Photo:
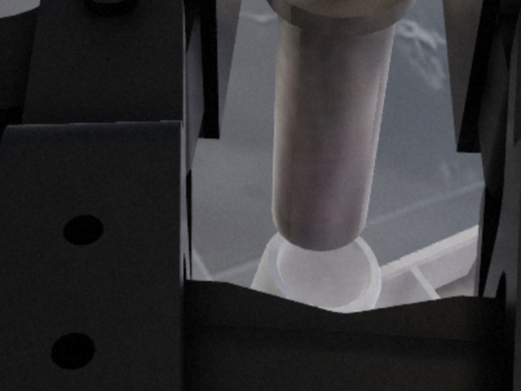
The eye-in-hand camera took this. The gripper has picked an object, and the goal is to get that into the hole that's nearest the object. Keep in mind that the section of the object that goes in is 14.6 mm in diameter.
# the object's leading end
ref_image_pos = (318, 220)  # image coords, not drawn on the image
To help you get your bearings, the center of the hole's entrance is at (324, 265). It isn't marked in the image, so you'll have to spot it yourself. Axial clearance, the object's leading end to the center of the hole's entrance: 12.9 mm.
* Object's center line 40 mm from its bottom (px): (340, 41)
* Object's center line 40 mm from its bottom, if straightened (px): (390, 36)
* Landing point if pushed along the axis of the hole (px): (300, 268)

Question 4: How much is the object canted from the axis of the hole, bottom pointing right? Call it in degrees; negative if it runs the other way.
8.2

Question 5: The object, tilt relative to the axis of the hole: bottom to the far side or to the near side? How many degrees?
Far side, 5.6°

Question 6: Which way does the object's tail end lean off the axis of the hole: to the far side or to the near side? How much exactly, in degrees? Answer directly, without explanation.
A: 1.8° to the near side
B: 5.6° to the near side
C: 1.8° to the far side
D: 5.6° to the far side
B

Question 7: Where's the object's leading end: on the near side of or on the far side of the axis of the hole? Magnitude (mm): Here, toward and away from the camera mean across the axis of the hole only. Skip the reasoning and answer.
Near side, 2 mm

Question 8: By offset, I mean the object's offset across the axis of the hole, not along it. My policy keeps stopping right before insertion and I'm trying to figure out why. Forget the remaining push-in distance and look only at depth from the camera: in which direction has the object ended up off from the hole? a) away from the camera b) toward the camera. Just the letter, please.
b
